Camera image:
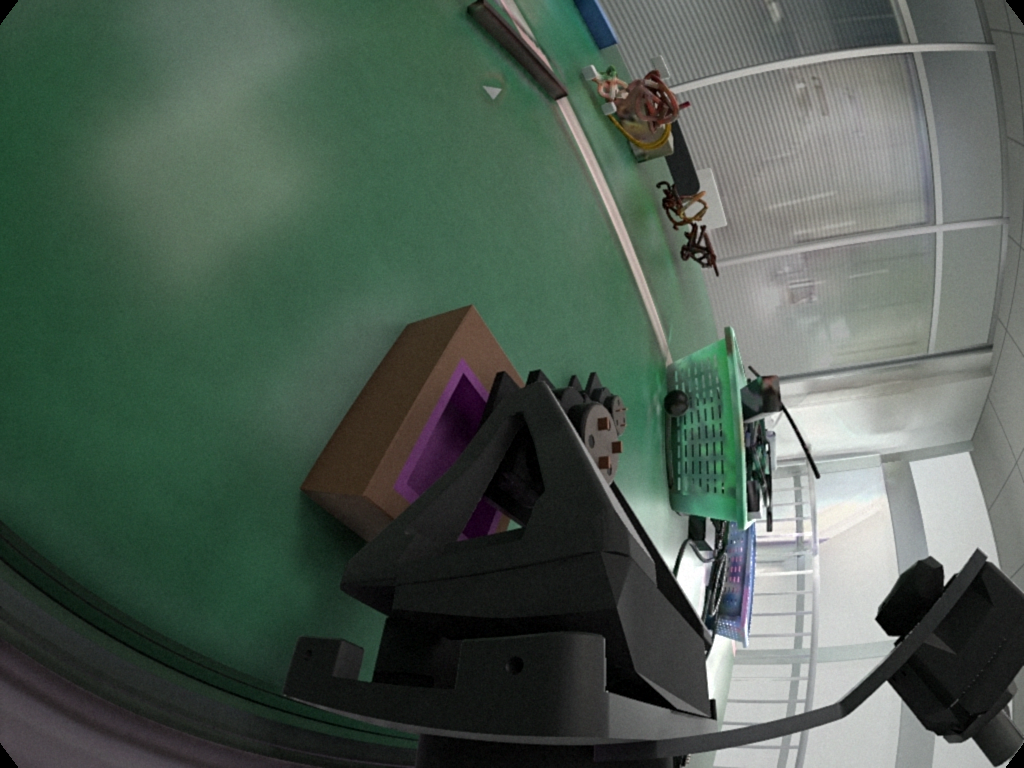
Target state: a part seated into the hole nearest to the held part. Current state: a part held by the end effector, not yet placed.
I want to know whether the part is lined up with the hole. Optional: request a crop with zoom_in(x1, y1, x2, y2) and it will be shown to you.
zoom_in(330, 270, 710, 650)
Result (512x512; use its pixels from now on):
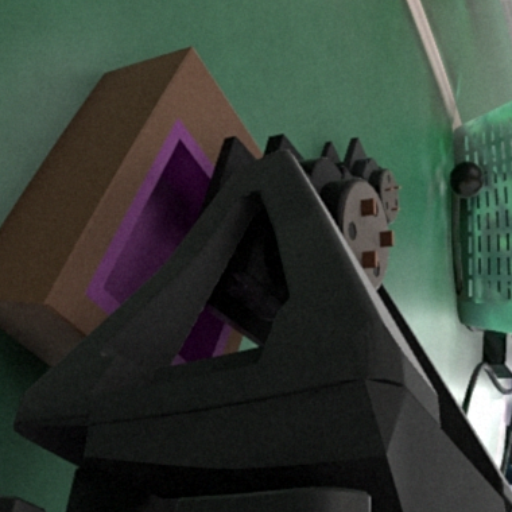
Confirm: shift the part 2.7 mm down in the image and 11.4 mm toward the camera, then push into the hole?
Not yet. Swing the part's back end 3 deg away from the camera, pivoting on its leading end. Turn it 6 deg clockwise, as seen from its back end. Then make that move, and guide it straight in.
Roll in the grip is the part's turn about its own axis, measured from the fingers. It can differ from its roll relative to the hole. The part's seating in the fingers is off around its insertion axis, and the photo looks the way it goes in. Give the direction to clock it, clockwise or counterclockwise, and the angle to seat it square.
clockwise, 6°
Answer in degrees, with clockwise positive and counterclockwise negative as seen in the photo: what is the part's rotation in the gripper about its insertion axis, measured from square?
-6°
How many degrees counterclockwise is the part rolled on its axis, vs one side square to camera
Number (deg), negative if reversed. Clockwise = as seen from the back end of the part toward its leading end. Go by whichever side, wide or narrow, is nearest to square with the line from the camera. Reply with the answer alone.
-32
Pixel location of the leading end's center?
[245, 247]
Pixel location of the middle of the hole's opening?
[191, 259]
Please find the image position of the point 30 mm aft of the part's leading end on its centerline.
[346, 238]
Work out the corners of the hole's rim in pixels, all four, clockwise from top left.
[179, 138], [255, 238], [204, 377], [102, 288]
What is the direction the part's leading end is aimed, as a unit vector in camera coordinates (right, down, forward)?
[-0.80, 0.16, 0.57]
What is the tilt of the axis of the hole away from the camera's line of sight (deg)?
51 deg
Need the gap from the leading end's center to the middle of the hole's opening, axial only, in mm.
9.4 mm
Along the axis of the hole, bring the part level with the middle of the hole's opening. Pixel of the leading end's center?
[217, 249]
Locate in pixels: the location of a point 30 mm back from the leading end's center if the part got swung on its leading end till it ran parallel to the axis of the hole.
[349, 242]
